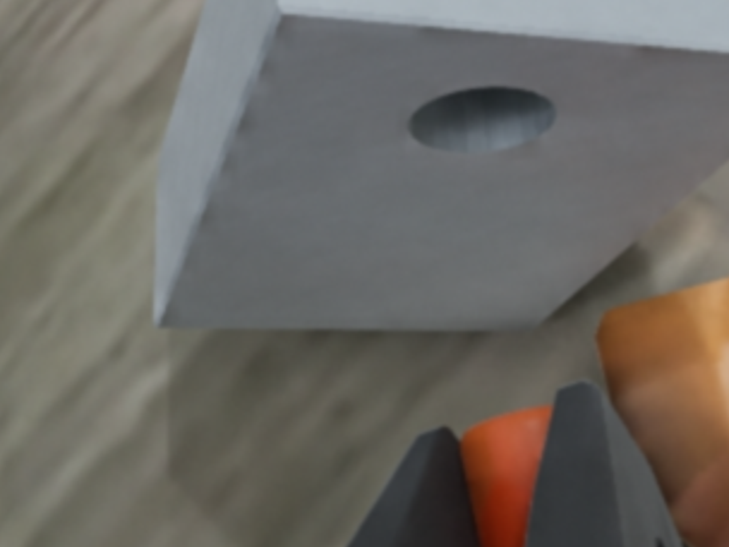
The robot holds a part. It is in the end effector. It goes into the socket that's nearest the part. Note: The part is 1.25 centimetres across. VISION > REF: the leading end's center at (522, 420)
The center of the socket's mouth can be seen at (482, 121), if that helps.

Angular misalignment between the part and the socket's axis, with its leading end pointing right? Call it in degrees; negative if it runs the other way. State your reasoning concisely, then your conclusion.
Leading end at (522, 420)
10 mm back along its center line: (545, 529)
If it were straight, that would be at (534, 530)
The difference has a component of 11.3 px right
At about 10.98 px/mm, that's 11.3 / 10.98 = 1.0 mm
Its rear end leans asin(1.0 / 10) = 6° that way, so its leading end points left
=> -6

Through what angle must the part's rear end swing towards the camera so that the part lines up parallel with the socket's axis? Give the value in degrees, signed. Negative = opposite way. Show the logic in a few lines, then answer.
Leading end at (522, 420)
10 mm back along its center line: (545, 529)
If it were straight, that would be at (534, 530)
The difference has a component of 0.8 px away from the camera
At about 1.68 px/mm, that's 0.8 / 1.68 = 0.5 mm
Its rear end leans asin(0.5 / 10) = 3° that way, so its leading end points towards the camera
=> 3

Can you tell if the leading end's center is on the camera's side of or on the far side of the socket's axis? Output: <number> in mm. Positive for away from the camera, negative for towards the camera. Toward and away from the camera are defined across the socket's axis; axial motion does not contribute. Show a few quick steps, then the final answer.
Leading end at (522, 420), socket at (482, 121)
Gap along the axis ≈ 27.7 mm
Pushed straight in, it lands at (494, 152)
Its miss has a component of 32.4 px away from the camera
Scale that way ≈ 4.11 px/mm
Offset = 32.4 / 4.11 = 7.9 mm
=> 7.9

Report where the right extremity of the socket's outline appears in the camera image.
(557, 113)

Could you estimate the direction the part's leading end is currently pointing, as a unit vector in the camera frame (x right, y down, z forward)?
[-0.20, -0.88, 0.43]

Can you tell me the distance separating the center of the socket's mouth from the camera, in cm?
13.1 cm

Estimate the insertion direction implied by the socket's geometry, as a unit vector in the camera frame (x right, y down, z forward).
[-0.10, -0.88, 0.47]
